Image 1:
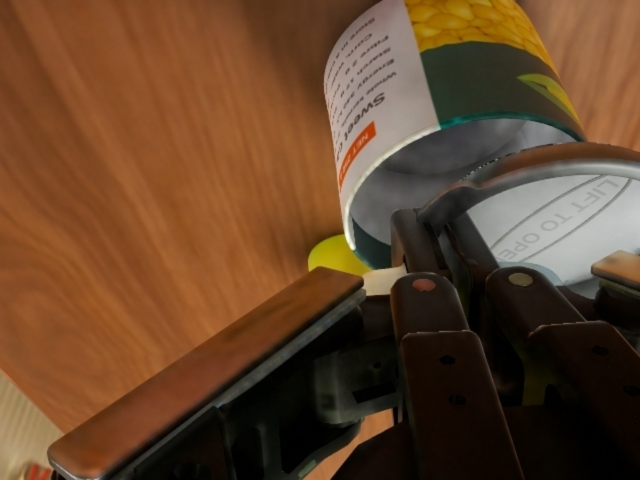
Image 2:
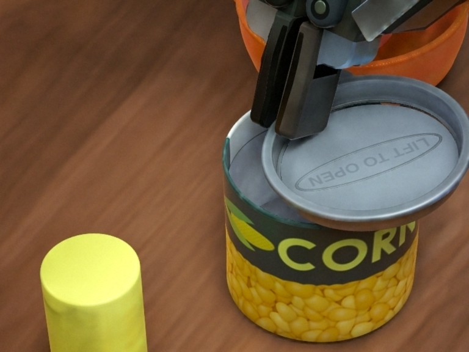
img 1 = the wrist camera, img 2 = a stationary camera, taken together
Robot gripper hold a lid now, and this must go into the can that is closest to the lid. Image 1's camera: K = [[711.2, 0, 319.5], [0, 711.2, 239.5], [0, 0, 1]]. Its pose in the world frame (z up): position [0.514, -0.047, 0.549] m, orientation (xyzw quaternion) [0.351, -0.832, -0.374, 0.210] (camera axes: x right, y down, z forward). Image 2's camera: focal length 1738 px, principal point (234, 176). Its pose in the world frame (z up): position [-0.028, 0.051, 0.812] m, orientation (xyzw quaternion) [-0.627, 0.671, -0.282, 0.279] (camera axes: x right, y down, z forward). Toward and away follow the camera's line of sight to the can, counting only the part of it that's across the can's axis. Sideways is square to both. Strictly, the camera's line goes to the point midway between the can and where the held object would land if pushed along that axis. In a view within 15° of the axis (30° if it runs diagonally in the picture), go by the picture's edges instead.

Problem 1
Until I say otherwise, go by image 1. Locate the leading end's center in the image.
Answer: (547, 223)
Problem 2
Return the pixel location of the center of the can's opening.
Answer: (471, 212)
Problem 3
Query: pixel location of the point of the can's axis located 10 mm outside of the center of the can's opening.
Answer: (480, 243)
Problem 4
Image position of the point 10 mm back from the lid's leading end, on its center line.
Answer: (554, 256)
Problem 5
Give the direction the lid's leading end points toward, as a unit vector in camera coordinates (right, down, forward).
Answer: [0.02, -0.81, 0.59]
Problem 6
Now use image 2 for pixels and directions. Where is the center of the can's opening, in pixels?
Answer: (322, 155)
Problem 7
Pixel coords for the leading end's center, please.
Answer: (369, 165)
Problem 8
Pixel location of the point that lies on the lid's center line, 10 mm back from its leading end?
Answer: (366, 142)
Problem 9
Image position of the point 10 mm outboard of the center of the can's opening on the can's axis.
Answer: (323, 132)
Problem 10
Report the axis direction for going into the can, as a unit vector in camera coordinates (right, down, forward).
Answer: [0.02, 0.73, 0.68]
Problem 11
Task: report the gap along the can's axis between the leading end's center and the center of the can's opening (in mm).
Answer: 5 mm
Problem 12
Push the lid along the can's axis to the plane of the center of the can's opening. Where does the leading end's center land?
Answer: (368, 178)
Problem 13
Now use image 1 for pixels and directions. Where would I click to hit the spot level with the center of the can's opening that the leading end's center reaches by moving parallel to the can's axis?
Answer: (541, 207)
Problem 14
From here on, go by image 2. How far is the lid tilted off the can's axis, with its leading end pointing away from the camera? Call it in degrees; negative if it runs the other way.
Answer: -1
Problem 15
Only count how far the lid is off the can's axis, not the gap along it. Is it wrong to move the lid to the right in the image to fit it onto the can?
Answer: Yes
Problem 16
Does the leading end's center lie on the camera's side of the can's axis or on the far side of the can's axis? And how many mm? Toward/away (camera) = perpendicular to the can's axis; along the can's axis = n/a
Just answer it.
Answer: camera's side, 10 mm
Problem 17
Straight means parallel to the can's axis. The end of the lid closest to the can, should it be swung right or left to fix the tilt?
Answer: It should be swung left.
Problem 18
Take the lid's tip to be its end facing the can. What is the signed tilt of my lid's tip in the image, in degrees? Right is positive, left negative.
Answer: 7°
